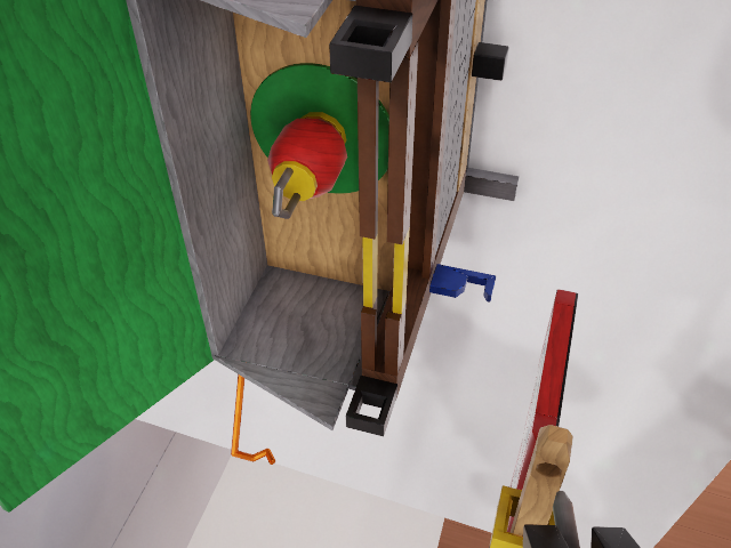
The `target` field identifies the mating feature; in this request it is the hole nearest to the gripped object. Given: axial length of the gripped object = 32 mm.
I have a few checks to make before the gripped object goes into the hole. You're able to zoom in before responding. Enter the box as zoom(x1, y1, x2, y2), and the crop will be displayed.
zoom(510, 428, 630, 548)
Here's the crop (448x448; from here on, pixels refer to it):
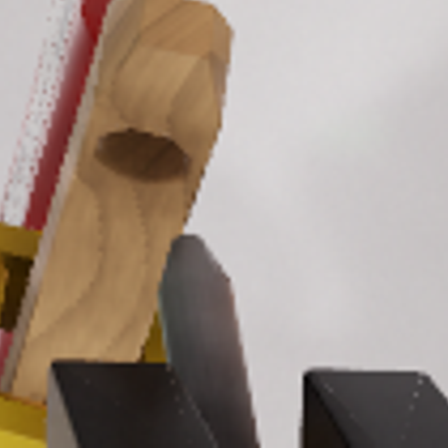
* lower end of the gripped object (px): (186, 238)
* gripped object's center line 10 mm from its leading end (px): (206, 367)
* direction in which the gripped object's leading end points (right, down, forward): [0.04, -0.70, 0.71]
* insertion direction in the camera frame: [0.29, -0.69, 0.67]
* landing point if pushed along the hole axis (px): (191, 198)
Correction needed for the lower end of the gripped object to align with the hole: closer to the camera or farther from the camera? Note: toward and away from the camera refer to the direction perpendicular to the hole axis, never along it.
closer
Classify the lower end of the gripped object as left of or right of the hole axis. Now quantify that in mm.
right, 3.7 mm
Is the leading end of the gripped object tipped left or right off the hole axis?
left
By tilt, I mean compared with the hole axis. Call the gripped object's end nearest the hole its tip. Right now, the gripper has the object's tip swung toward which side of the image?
Left
